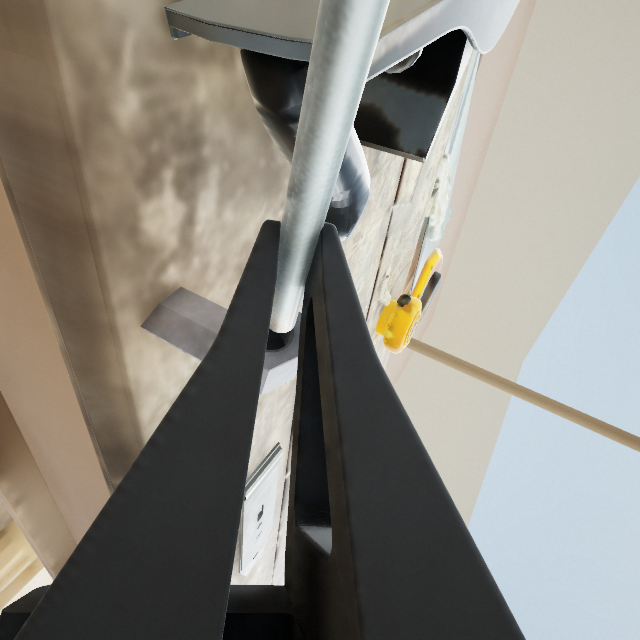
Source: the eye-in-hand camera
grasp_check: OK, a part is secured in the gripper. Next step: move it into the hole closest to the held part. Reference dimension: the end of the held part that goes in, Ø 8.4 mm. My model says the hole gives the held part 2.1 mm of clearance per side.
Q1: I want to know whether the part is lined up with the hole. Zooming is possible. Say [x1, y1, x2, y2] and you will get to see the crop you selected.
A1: [190, 250, 340, 400]
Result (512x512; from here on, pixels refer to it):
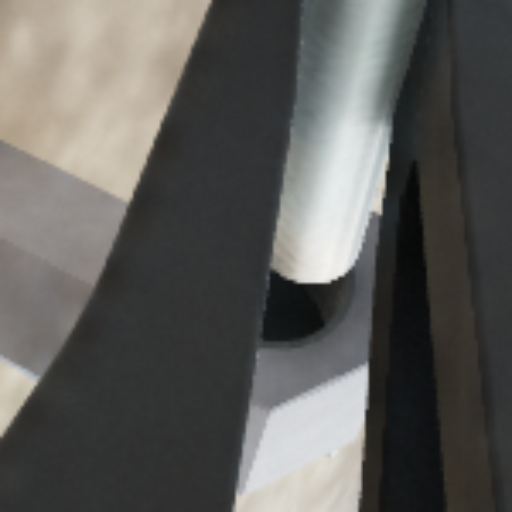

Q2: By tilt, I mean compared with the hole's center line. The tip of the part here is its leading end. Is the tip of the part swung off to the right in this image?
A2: Yes.

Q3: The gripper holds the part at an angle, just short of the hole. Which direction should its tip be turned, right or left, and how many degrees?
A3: Left, 2.0 degrees

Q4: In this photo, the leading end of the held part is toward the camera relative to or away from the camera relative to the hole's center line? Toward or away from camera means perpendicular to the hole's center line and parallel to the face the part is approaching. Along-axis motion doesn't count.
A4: Toward

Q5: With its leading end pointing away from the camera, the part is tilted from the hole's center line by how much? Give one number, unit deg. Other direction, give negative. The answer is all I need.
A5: -3.2

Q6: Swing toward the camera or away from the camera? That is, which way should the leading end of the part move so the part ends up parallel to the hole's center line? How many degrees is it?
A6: Away, 3.2°

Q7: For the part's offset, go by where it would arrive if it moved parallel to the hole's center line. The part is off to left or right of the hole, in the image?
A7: Right

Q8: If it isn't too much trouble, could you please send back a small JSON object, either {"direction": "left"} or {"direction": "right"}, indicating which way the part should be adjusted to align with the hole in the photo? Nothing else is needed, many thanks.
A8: {"direction": "left"}

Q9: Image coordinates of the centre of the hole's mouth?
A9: (275, 275)

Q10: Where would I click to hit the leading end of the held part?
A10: (307, 243)

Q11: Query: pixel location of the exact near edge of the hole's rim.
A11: (255, 339)

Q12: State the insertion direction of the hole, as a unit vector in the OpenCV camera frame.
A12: [-0.23, 0.47, 0.86]

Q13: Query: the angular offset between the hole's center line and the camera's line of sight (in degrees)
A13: 27.5°

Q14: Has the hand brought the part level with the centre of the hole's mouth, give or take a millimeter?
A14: No

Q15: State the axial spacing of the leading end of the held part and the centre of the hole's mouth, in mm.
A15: 10.2 mm

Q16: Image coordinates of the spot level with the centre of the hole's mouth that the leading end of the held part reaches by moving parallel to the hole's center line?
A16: (290, 298)

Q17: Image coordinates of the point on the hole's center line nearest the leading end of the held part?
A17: (290, 220)
